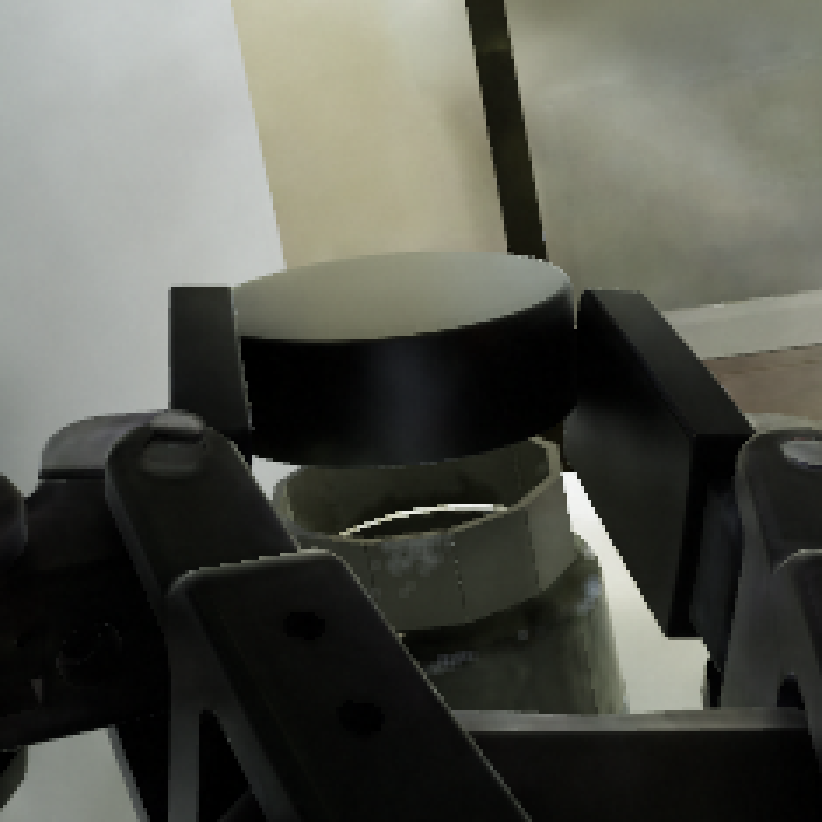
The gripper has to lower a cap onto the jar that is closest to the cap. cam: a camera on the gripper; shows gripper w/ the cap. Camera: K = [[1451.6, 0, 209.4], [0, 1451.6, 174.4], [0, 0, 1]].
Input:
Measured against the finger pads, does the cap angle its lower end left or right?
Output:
right
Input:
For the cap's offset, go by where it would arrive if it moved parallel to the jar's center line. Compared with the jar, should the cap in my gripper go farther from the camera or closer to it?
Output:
It should go farther from the camera.
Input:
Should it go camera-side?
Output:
No.
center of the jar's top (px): (412, 478)
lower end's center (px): (393, 406)
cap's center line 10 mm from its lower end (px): (384, 326)
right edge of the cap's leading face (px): (578, 387)
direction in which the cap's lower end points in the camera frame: [0.13, 0.98, 0.14]
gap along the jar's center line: 13.2 mm
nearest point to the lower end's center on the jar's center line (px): (393, 381)
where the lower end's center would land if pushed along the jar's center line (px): (413, 508)
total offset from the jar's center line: 9.9 mm
